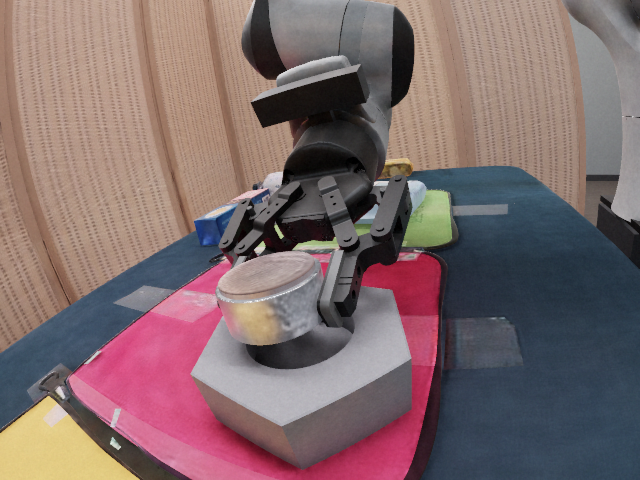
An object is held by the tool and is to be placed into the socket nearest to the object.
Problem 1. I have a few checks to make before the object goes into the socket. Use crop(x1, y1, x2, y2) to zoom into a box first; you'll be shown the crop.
crop(160, 200, 380, 420)
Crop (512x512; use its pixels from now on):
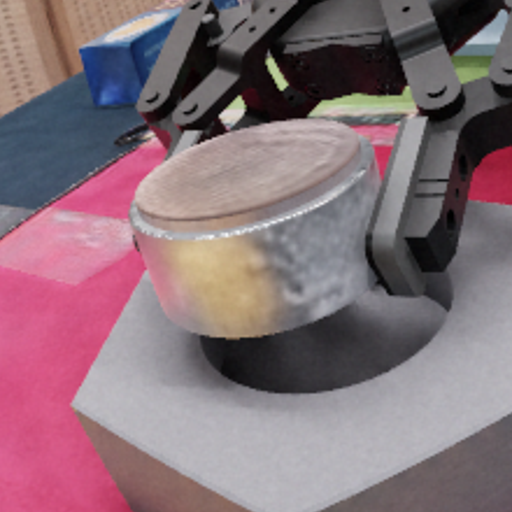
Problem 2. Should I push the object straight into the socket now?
No. Tilt the object's upper end 4° toward the viewer, pivoting on its bottom. Move the object 9 mm to the right and 4 mm toward the viewer. Then guide it straight in.
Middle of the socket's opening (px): [324, 305]
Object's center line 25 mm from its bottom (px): [248, 173]
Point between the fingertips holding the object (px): [268, 263]
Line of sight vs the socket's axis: 55°
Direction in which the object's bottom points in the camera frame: [0.21, 0.94, 0.28]
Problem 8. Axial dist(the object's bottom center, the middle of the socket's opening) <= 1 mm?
No
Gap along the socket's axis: 12 mm
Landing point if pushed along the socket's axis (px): [288, 306]
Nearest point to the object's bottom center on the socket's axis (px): [313, 265]
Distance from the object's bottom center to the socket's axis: 9 mm
